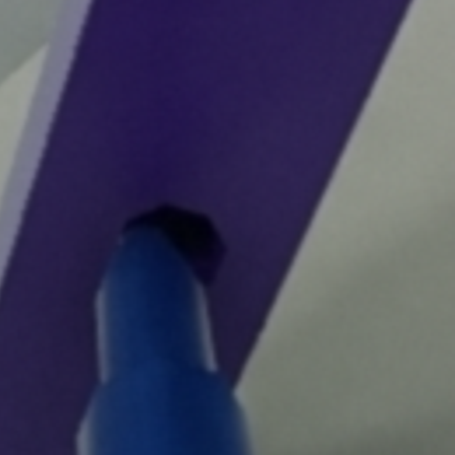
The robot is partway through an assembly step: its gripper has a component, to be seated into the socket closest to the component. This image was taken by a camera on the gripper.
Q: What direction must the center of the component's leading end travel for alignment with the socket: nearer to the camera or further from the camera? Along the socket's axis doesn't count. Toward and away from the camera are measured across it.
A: further

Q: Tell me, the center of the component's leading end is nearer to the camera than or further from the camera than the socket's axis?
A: nearer

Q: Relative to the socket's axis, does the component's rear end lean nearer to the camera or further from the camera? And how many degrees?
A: 2° nearer

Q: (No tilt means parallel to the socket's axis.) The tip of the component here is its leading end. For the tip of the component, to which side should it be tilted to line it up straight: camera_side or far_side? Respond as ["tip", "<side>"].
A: ["tip", "camera_side"]

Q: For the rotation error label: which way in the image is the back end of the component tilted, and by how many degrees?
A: Right, 5°
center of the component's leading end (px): [144, 243]
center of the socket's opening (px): [170, 252]
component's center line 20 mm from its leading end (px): [157, 365]
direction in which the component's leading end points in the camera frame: [-0.04, -0.60, 0.80]
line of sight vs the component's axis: 31°
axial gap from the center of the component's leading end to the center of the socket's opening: 4.4 mm
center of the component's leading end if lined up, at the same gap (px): [169, 277]
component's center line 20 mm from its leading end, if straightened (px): [135, 371]
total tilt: 6°
